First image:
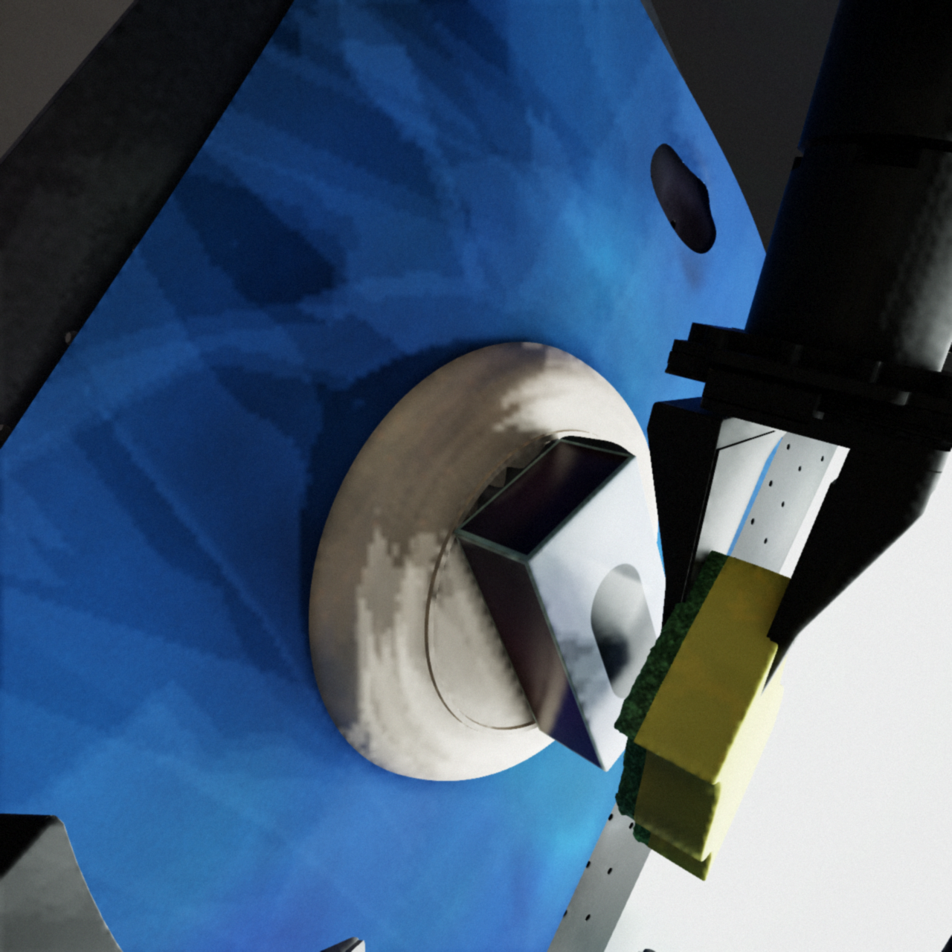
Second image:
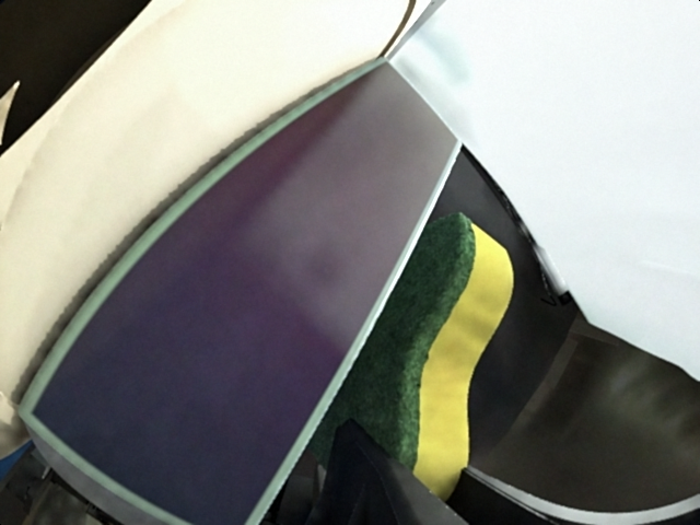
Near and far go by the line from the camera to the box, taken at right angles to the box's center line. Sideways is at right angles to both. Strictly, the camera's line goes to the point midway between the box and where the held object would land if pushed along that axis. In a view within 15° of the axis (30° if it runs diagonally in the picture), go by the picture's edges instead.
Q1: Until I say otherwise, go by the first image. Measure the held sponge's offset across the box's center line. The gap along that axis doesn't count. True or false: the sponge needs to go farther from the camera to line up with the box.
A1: True

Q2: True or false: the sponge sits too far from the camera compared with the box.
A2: False

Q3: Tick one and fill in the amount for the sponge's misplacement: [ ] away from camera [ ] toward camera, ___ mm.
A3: Toward camera, 6 mm

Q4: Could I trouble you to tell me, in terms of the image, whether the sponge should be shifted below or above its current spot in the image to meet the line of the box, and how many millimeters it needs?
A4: Above, 18 mm

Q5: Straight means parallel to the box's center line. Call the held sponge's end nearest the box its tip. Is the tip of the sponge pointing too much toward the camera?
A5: Yes
